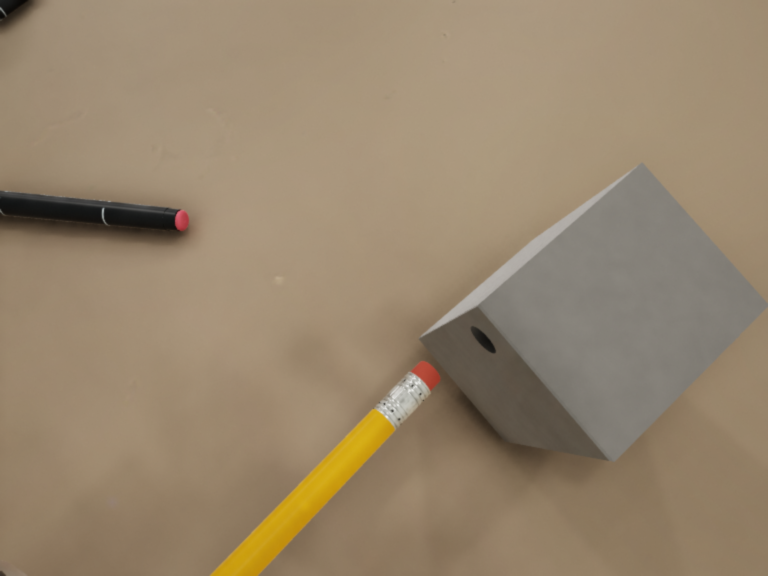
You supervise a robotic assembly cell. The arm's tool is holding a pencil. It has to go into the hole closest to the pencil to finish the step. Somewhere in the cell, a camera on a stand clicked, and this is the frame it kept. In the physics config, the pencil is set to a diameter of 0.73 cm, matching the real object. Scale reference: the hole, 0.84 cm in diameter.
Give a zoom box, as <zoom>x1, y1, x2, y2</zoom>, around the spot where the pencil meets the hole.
<zoom>340, 280, 550, 490</zoom>
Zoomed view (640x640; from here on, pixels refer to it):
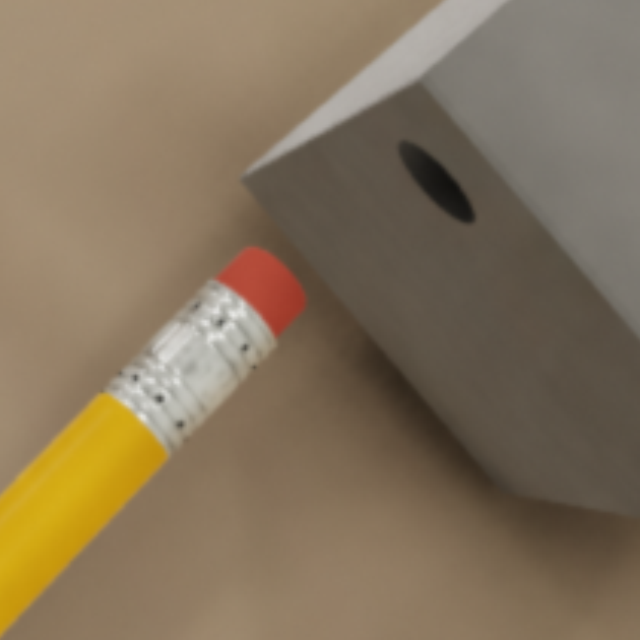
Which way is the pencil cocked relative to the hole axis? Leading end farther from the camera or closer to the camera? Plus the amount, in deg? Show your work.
If it were straight, the pencil would be seen about 79° from end-on
It's seen about 73° from end-on
Its tail end leans 79 - 73 = 6° closer to the camera, so its leading end points farther from the camera
Answer: farther, 6°
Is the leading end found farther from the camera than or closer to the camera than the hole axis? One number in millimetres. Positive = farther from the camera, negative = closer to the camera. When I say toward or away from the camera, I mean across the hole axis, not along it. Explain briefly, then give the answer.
Leading end at (279, 273), hole at (435, 182)
Gap along the axis ≈ 13.3 mm
Pushed straight in, it lands at (401, 166)
Its miss has a component of 15.5 px farther from the camera
Scale that way ≈ 3.49 px/mm
Offset = 15.5 / 3.49 = 4.4 mm
Answer: 4.4
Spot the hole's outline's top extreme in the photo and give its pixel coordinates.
(399, 141)
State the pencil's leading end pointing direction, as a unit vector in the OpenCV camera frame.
[0.69, -0.65, 0.32]
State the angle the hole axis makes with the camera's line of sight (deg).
74°
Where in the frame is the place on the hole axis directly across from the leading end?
(311, 292)
